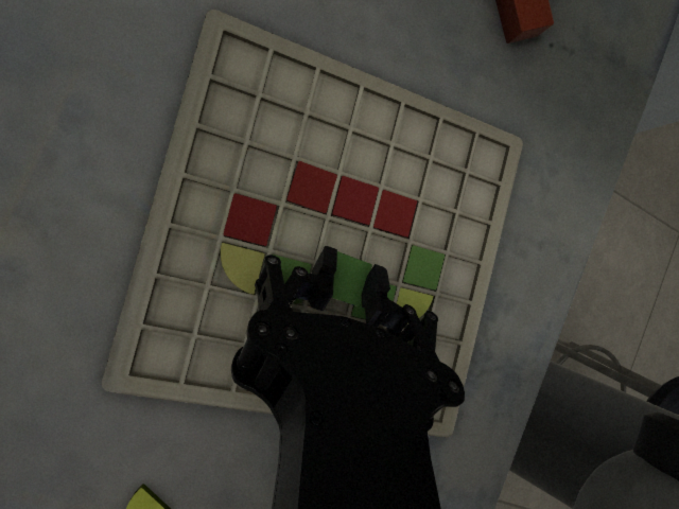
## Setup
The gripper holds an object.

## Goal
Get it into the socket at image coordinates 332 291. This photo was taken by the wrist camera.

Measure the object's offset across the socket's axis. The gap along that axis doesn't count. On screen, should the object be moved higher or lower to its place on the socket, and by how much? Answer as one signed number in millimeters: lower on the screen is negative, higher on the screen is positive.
-10.1 mm

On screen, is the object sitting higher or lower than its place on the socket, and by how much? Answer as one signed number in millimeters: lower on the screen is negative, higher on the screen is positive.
+10.1 mm

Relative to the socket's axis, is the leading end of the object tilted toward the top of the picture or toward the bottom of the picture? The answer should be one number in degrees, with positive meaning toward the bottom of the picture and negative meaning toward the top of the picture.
+7.0

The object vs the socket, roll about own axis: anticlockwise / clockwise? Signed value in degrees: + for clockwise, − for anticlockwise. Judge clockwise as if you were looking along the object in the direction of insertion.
+5.4

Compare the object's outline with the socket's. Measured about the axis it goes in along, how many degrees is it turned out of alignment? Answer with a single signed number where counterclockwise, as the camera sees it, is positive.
-5.4 degrees

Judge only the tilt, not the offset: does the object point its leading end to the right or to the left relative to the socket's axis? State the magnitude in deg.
left, 2.5°

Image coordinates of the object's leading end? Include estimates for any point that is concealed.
[344, 278]

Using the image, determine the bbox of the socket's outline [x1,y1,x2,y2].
[306, 265, 357, 315]

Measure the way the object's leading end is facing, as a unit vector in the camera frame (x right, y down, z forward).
[-0.28, 0.09, 0.96]

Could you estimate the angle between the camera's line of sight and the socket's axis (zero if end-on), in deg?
15.0°

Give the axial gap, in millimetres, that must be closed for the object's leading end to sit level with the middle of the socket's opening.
Hard to tell at this size: probably 17 to 39 mm. A closer look would help.

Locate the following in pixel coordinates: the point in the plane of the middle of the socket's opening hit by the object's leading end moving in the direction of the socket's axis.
[336, 275]

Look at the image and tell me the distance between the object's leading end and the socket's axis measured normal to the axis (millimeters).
10.4 mm
